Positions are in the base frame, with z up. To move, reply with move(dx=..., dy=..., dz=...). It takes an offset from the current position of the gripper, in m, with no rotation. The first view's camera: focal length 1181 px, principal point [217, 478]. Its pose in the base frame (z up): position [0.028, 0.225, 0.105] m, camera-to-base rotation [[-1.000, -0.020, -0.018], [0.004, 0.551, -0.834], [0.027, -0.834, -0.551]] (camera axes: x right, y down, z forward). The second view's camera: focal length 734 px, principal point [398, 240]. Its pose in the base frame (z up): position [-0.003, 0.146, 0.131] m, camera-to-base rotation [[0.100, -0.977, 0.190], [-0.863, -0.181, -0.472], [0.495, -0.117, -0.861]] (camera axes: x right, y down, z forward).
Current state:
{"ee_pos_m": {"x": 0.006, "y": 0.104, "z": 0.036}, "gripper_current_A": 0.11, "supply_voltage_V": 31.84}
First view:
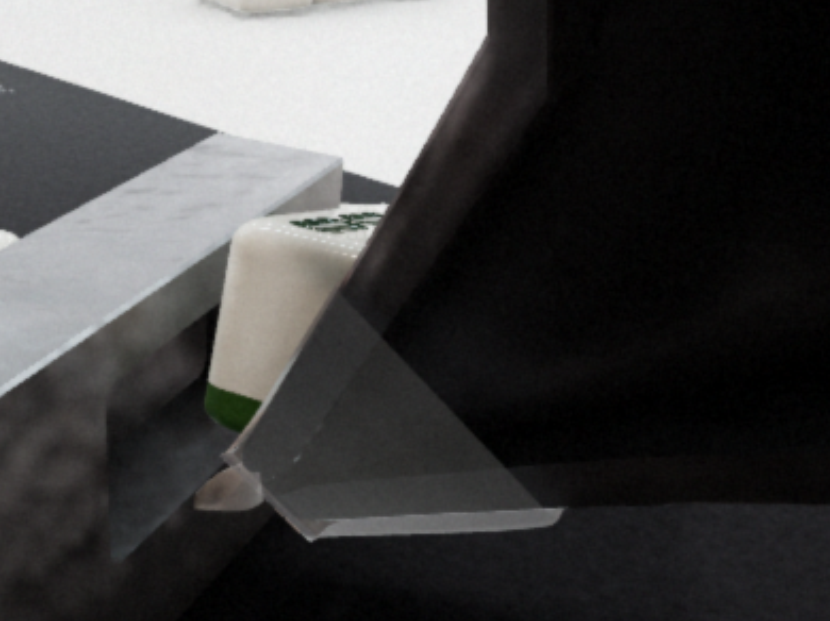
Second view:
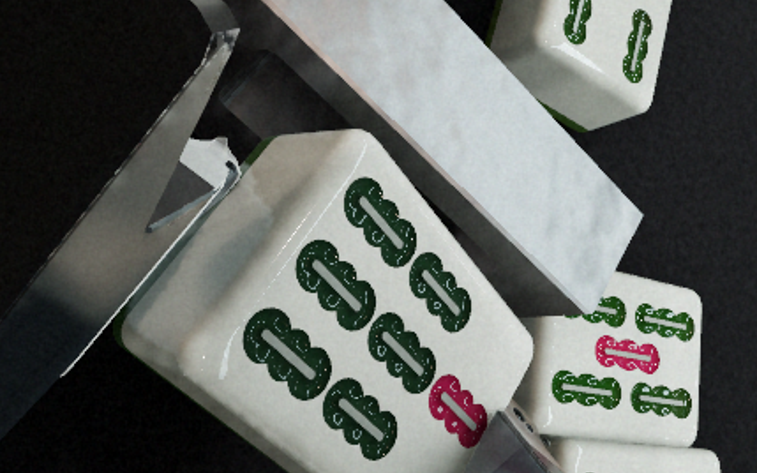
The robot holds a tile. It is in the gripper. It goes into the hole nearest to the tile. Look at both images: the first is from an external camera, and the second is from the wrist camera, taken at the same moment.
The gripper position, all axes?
{"x": 0.006, "y": 0.104, "z": 0.036}
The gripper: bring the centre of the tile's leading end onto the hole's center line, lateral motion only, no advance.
move(dx=0.004, dy=0.008, dz=-0.010)
